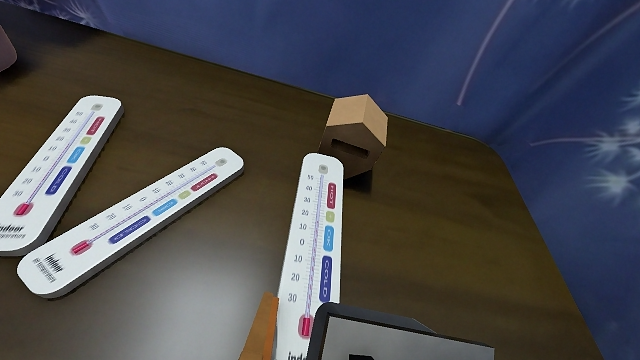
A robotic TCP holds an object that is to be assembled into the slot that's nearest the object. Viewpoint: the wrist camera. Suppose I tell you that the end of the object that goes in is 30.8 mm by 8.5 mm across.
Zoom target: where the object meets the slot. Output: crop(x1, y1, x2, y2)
crop(210, 90, 410, 290)
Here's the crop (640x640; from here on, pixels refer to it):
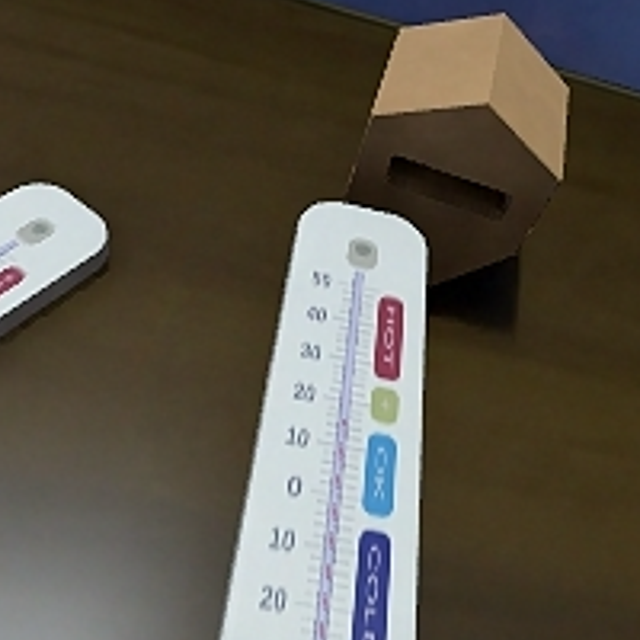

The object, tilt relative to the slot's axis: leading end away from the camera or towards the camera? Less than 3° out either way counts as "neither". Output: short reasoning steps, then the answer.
If it were straight, the object would be seen about 44° from end-on
It's seen about 42° from end-on
Its tail end leans 44 - 42 = 2° towards the camera, so its leading end points away from the camera
So: neither

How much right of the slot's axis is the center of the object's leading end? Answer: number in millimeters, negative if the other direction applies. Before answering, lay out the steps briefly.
Leading end at [363, 219], slot at [447, 188]
Gap along the axis ≈ 15.1 mm
Pushed straight in, it lands at [375, 180]
Its miss has a component of 72.6 px left
Scale that way ≈ 3.95 px/mm
Offset = 72.6 / 3.95 = 18.4 mm
So: -18.4

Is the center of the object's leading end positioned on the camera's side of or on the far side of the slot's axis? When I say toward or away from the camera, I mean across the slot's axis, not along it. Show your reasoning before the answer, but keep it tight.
Leading end at [363, 219], slot at [447, 188]
Gap along the axis ≈ 15.1 mm
Pushed straight in, it lands at [375, 180]
Its miss has a component of 9.2 px away from the camera
Scale that way ≈ 3.02 px/mm
Offset = 9.2 / 3.02 = 3.0 mm
So: far side

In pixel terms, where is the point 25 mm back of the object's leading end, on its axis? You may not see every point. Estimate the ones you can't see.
[354, 295]

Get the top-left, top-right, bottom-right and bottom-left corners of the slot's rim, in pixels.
[393, 154], [514, 196], [500, 222], [382, 181]

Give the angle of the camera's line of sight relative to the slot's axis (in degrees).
41°

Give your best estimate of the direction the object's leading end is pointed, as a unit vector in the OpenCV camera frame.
[0.08, -0.73, 0.68]

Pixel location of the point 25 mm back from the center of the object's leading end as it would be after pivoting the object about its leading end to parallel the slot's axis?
[340, 294]

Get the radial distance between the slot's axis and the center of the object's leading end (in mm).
18.6 mm
